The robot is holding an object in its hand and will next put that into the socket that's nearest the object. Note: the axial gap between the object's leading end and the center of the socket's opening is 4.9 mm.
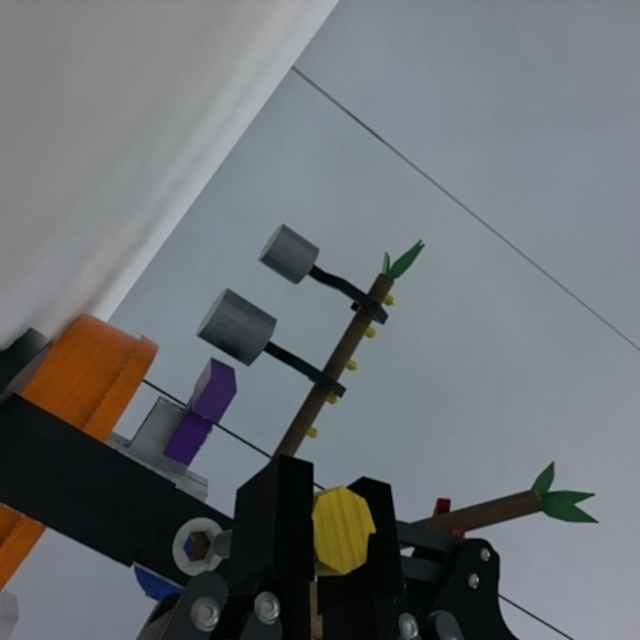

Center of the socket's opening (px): (199, 546)
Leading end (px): (217, 545)
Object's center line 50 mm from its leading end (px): (325, 531)
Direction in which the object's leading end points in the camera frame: [-0.54, 0.36, 0.76]
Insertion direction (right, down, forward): [-0.49, 0.29, 0.82]
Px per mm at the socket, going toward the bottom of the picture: 4.2
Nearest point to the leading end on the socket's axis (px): (205, 547)
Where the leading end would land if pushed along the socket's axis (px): (211, 544)
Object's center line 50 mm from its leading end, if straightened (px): (309, 557)

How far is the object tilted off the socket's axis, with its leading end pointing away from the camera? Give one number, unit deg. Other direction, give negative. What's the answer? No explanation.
-3

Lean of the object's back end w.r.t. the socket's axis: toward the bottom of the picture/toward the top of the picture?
Up

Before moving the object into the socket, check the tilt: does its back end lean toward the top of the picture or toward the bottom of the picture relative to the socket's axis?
Up

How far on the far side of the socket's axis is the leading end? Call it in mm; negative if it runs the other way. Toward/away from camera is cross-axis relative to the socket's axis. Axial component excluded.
3.1

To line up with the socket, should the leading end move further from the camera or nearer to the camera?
Nearer
